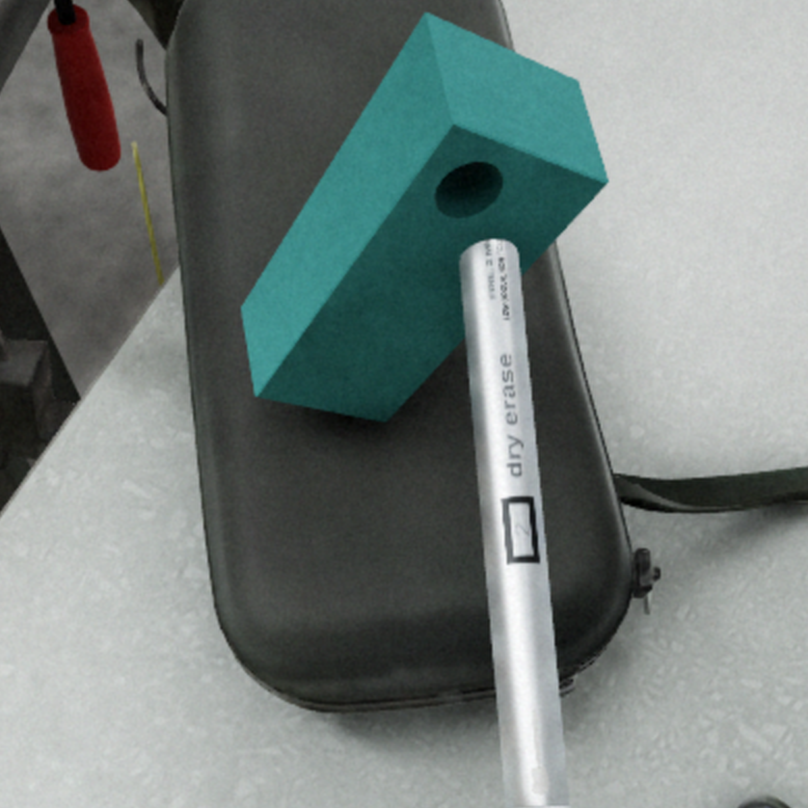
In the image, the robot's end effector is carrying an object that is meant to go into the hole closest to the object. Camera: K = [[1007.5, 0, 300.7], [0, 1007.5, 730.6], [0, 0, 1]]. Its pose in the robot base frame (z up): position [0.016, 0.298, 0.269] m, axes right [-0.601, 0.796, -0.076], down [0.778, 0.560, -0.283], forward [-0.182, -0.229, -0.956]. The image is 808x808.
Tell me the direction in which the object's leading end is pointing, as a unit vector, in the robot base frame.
[-0.76, -0.63, 0.17]
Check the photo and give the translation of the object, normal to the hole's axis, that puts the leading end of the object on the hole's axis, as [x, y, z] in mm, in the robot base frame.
[0.9, -0.9, 2.5]
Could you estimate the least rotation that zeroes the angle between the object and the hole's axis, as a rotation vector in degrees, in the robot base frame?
[7, -7, 6]
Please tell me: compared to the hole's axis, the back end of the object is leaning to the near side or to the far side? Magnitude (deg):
8 degrees to the far side
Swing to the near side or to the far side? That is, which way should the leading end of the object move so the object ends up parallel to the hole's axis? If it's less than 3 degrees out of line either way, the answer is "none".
Far side
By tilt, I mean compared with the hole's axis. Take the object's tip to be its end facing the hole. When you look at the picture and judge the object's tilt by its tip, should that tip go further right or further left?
The tip should go further left.
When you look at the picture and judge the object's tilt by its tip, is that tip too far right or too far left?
The tip is too far right.
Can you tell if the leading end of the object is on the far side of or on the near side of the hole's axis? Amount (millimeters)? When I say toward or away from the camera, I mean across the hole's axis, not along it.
2.7 mm to the far side
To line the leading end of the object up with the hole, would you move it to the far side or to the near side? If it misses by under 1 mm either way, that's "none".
Near side
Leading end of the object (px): (488, 254)
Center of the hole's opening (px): (468, 190)
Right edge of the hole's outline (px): (502, 177)
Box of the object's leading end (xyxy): [458, 236, 517, 270]
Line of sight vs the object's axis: 59 degrees
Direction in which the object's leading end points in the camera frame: [-0.06, -0.99, 0.12]
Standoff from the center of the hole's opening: 12.1 mm
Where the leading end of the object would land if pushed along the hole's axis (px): (474, 200)
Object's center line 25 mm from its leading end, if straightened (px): (517, 372)
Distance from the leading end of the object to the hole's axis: 2.8 mm
